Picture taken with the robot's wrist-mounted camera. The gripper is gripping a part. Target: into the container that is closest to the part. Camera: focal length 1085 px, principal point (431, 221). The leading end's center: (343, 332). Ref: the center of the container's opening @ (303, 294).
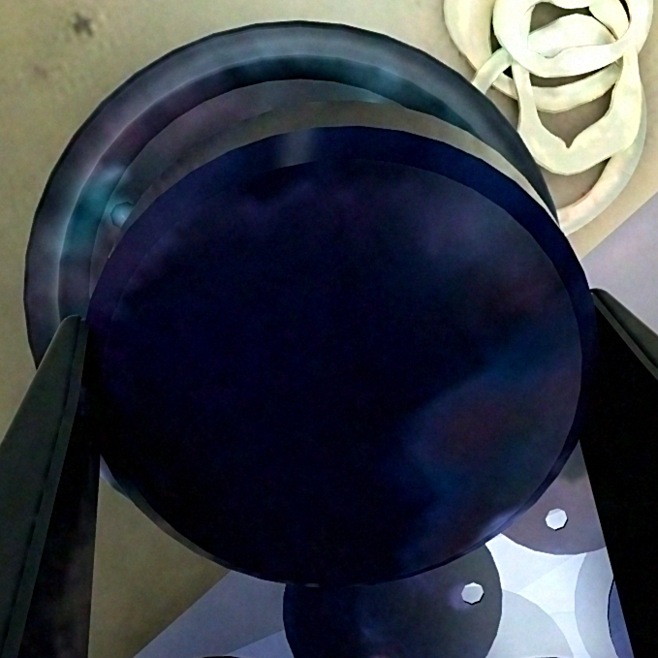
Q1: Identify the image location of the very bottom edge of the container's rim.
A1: (305, 524)

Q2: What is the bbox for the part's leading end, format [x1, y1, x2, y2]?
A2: [98, 100, 575, 532]

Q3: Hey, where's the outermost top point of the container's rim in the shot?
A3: (301, 56)

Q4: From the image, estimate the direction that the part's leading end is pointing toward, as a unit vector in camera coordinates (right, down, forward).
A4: [-0.11, -0.35, 0.93]

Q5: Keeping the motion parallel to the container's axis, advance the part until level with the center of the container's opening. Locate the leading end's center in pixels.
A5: (340, 317)

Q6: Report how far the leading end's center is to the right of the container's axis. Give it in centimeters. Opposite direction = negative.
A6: 0.5

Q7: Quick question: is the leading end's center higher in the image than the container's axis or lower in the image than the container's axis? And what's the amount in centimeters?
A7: Lower, 0.3 cm

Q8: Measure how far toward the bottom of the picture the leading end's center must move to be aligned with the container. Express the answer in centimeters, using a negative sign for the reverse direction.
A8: -0.3

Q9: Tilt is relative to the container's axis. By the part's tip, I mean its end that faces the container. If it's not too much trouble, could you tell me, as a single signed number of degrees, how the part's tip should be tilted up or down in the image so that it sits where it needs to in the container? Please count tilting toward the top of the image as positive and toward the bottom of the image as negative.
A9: -15.8°

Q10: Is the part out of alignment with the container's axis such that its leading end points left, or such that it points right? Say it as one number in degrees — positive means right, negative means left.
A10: -0.1
